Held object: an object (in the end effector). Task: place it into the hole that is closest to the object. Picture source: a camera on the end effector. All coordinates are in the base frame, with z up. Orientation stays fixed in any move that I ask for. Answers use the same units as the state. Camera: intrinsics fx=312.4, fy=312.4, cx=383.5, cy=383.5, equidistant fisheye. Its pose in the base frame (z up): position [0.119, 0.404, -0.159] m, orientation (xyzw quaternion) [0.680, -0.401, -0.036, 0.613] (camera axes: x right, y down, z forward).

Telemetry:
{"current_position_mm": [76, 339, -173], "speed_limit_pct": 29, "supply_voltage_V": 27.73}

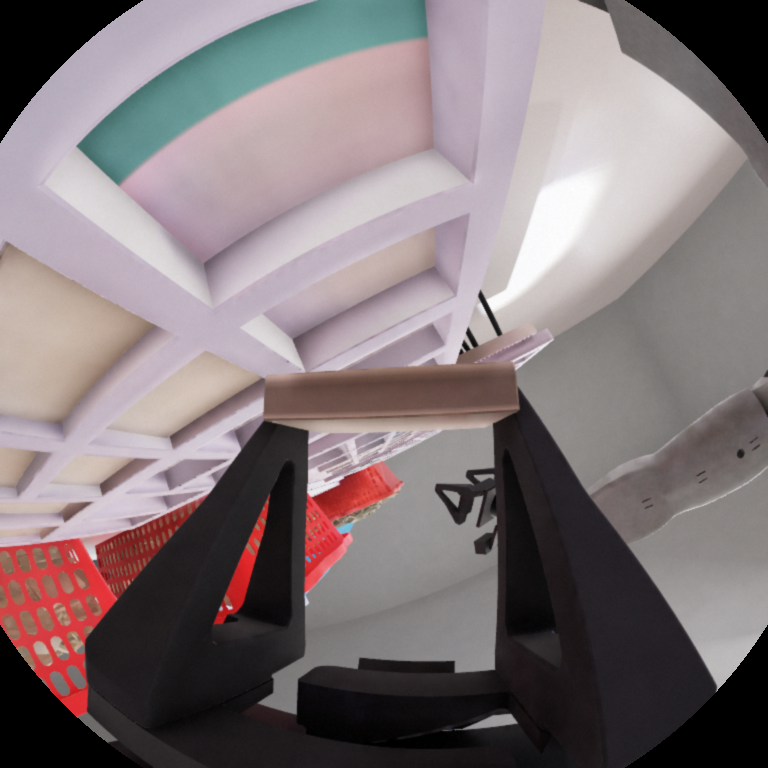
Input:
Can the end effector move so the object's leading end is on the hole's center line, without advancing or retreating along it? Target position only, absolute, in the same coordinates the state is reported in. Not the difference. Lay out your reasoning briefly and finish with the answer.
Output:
Now at [76, 339, -173]
Move by [6, 1, 0]
x: 76 + 6 = 82
y: 339 + 1 = 340
z: -173 + 0 = -173
So: [82, 340, -173]
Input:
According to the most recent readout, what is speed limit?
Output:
29%
